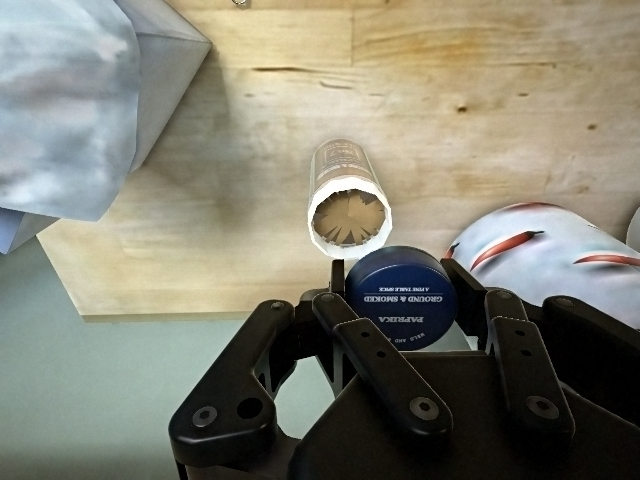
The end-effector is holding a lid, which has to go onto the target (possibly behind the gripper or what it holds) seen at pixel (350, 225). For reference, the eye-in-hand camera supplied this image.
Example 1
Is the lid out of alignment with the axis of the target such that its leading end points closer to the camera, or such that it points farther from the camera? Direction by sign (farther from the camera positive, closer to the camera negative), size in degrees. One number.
6.5
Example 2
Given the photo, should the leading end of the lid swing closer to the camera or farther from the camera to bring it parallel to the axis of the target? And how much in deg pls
6.5 degrees closer
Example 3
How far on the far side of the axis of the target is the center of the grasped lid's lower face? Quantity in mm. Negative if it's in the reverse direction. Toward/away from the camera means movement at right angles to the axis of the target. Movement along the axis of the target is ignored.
27.2
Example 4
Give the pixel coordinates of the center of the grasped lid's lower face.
(395, 292)
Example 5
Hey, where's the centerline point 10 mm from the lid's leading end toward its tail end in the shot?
(398, 304)
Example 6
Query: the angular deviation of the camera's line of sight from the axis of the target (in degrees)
28.8
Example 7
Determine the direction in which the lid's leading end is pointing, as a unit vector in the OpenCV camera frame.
[0.03, -0.42, 0.91]
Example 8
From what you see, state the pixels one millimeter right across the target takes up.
1.9
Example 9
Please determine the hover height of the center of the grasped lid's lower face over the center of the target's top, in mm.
29.0
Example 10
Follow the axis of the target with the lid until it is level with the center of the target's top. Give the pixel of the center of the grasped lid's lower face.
(383, 259)
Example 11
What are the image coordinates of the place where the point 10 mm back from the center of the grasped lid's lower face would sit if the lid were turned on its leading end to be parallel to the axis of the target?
(399, 305)
